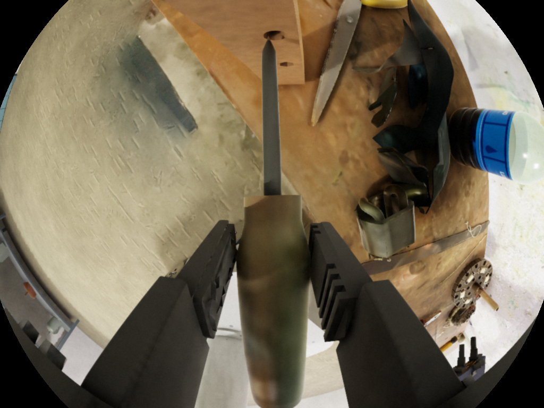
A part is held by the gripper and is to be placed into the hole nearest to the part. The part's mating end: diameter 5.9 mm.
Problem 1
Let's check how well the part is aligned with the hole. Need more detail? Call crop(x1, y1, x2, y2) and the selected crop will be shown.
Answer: crop(240, 10, 340, 110)
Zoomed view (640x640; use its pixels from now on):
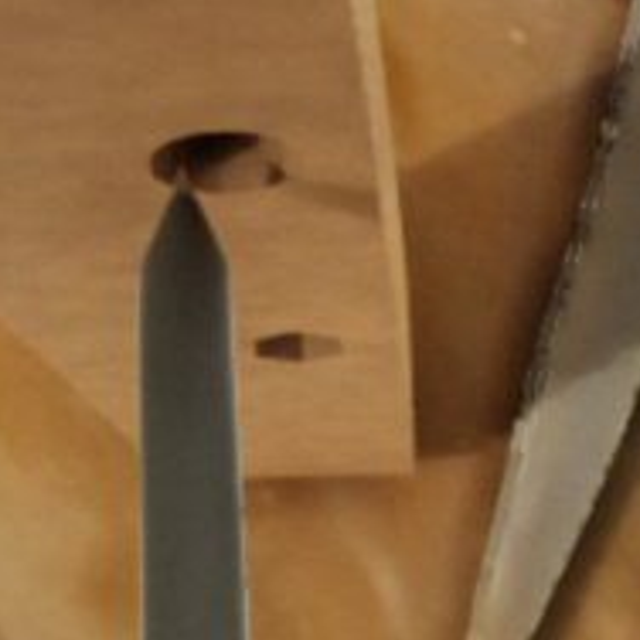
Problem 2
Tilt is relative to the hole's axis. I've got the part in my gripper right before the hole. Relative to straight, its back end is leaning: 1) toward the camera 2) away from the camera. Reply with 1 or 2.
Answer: 1
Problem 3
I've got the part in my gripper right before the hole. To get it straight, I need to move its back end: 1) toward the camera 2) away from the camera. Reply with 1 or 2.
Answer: 2
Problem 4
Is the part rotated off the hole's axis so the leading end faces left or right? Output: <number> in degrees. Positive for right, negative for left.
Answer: -1
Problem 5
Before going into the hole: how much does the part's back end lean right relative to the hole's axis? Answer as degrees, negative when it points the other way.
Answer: 1
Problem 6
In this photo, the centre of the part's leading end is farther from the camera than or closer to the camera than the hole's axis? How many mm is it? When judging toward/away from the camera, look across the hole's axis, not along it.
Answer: Closer, 0.5 mm
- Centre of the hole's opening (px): (224, 163)
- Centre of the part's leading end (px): (180, 163)
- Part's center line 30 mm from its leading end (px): (192, 487)
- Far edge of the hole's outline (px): (223, 193)
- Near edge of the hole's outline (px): (224, 131)
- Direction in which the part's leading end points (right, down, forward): [-0.03, -1.00, 0.00]
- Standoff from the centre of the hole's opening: 0.2 mm
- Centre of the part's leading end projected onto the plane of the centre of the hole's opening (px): (180, 161)
